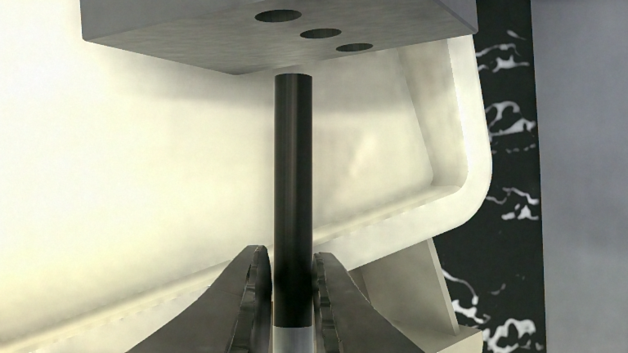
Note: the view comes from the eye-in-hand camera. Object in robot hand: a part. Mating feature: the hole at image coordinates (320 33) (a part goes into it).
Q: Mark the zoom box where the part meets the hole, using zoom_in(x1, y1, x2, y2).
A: zoom_in(180, 10, 390, 220)
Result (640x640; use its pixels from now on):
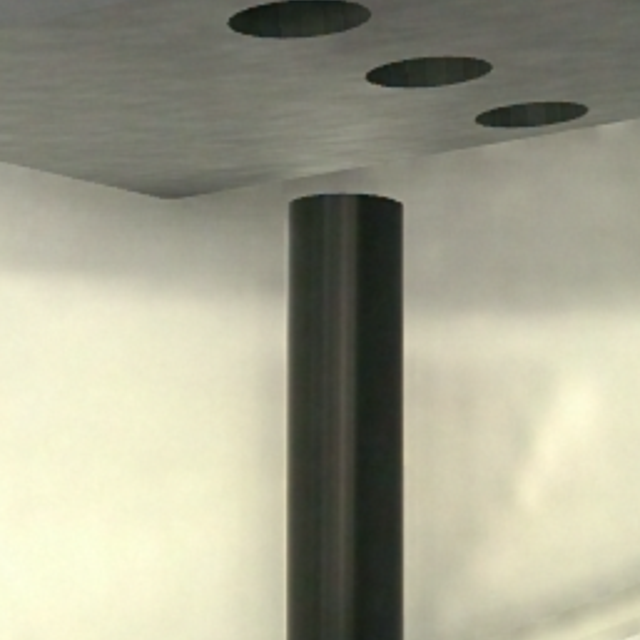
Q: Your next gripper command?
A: Swing the part's tail end 4 degrees to the right and 2 degrees further from the camera, pivoting on its leading end. Shift the part 7 mm to the right and 1 mm nearer to the camera. Then slide it straight in.
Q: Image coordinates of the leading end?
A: (344, 206)
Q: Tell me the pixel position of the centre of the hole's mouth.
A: (428, 72)
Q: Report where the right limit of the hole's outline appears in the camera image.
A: (493, 67)
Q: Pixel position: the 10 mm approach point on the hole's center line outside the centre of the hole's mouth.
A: (438, 203)
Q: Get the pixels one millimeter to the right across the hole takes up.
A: 13.2
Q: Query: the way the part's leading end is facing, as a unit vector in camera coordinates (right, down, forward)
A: [0.00, -1.00, 0.07]
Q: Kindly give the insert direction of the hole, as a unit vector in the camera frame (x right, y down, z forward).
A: [-0.08, -1.00, 0.03]
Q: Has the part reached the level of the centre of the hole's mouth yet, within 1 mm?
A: no
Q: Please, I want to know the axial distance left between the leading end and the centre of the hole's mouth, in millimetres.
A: 9
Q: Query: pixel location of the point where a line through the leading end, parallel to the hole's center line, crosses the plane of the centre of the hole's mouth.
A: (335, 83)
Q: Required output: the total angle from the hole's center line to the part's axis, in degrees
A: 5
